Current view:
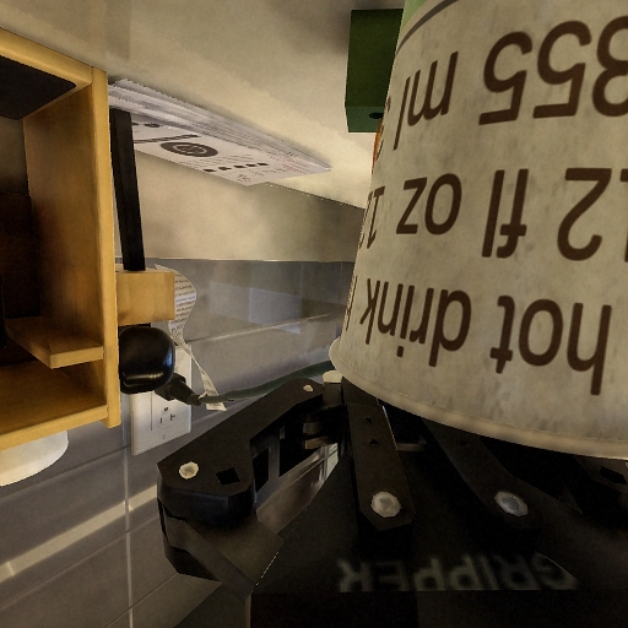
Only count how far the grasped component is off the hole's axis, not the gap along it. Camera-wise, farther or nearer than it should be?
Nearer
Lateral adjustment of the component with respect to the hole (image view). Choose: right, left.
Left
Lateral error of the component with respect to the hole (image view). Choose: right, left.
Right
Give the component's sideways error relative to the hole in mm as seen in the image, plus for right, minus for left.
+2.5 mm
